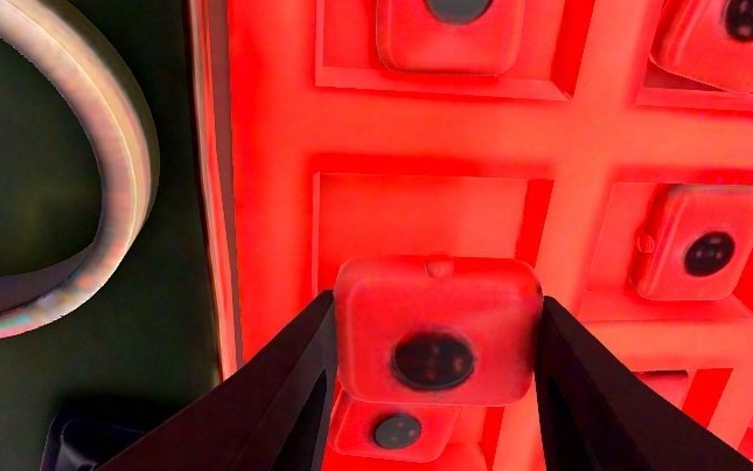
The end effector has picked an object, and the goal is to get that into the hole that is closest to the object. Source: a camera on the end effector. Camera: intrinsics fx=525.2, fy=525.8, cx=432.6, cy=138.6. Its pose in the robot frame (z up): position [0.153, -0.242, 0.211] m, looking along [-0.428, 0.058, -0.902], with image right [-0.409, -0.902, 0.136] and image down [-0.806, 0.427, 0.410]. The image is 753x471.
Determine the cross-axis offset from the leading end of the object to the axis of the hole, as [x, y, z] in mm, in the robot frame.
[-5.6, 0.2, 0.0]
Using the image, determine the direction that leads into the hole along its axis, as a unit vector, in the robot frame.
[0.00, 0.00, -1.00]
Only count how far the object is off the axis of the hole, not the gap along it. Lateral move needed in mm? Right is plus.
1.3 mm
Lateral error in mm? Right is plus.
-1.3 mm
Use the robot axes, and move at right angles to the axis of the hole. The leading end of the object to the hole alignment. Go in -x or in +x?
-x
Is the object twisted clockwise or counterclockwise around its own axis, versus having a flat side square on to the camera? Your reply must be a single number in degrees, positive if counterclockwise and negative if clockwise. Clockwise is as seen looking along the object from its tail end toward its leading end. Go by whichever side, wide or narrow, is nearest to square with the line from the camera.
-1
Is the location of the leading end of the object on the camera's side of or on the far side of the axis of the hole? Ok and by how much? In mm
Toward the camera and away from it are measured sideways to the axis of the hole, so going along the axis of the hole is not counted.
Camera's side, 5.5 mm
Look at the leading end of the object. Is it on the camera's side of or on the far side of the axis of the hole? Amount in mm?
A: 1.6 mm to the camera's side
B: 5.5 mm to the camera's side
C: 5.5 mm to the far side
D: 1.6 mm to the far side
B
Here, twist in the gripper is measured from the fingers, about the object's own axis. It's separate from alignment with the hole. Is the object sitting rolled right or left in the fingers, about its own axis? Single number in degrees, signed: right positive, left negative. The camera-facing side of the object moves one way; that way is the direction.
0
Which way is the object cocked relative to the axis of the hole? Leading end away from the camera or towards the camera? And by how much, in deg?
Away, 2°
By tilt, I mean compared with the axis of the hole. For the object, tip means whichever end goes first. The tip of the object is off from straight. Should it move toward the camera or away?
toward
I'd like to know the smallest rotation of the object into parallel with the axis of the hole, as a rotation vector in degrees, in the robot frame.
[8, -4, 0]
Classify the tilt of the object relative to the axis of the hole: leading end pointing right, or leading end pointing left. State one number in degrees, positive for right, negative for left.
9
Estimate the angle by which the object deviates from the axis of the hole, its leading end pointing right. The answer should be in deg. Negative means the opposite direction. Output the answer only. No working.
9
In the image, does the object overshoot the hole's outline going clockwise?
No.
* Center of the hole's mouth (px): (429, 254)
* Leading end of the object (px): (436, 318)
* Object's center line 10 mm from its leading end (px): (436, 355)
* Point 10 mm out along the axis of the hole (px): (434, 278)
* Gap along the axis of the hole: 29.2 mm
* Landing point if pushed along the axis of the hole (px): (420, 239)
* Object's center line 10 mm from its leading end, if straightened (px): (444, 355)
